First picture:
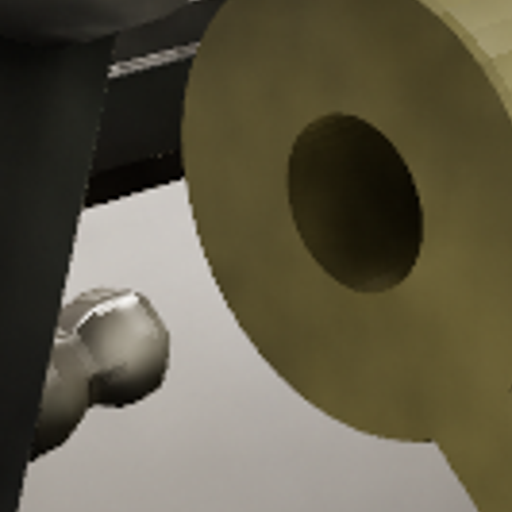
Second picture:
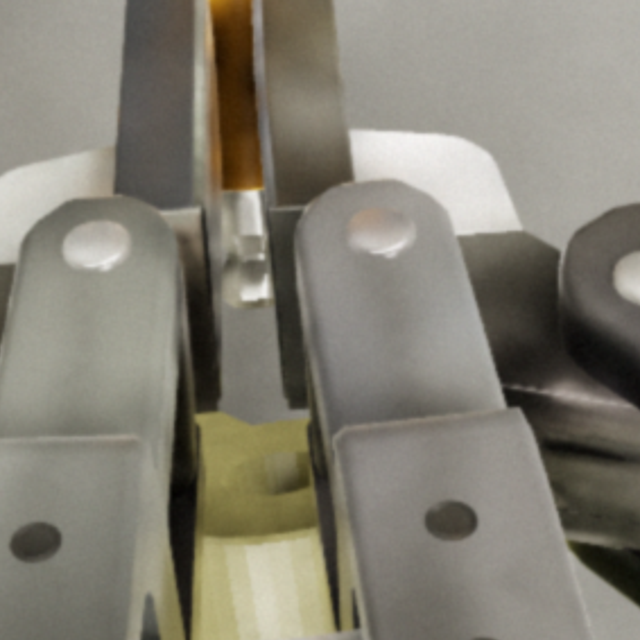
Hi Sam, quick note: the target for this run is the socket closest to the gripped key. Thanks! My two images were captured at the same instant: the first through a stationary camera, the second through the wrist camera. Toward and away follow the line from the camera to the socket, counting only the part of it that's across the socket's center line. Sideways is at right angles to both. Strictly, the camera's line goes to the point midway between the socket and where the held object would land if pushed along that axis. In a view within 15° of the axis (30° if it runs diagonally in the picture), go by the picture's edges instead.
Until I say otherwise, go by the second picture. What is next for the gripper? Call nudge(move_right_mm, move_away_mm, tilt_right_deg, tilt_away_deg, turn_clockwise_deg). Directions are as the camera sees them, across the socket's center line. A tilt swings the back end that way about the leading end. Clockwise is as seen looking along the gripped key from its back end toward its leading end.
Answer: nudge(-0.5, -2.0, -5, -5, 0)
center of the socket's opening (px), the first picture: (353, 203)
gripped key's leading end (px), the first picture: (143, 329)
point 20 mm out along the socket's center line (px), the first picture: (78, 317)
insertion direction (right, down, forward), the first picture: [0.59, -0.20, 0.78]
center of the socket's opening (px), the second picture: (277, 473)
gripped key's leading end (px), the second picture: (255, 305)
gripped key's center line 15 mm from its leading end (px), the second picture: (243, 147)
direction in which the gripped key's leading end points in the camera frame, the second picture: [0.08, 1.00, 0.03]
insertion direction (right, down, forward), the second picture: [0.16, 0.98, 0.12]
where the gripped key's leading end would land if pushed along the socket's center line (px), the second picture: (281, 464)
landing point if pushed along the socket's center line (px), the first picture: (356, 238)
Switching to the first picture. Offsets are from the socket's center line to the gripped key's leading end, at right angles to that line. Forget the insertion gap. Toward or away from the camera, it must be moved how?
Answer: Toward the camera
